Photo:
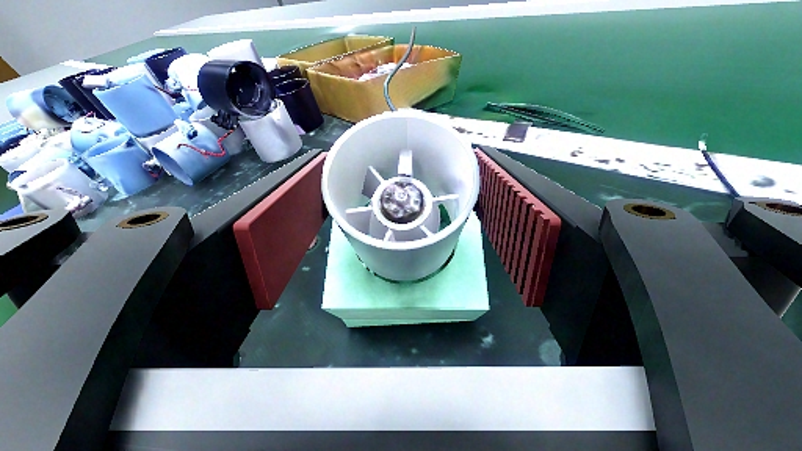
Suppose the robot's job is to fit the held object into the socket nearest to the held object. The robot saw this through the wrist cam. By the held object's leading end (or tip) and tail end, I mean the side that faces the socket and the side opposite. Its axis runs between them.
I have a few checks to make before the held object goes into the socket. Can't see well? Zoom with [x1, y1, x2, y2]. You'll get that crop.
[310, 140, 500, 330]
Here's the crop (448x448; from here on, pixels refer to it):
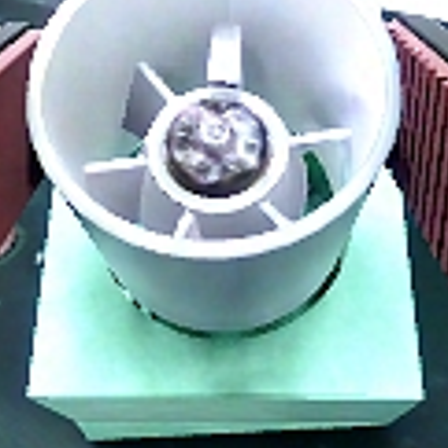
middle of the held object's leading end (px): (221, 209)
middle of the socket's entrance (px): (224, 217)
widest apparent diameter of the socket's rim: 250 px
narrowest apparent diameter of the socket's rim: 227 px
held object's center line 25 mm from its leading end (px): (218, 162)
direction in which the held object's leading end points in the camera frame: [0.03, 0.37, 0.93]
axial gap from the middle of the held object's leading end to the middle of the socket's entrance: 3 mm
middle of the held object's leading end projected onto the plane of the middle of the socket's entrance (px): (221, 215)
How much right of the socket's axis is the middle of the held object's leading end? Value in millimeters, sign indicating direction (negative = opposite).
-1
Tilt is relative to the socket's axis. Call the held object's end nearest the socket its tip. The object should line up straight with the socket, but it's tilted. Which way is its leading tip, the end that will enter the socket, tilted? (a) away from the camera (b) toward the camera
a
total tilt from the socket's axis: 3°
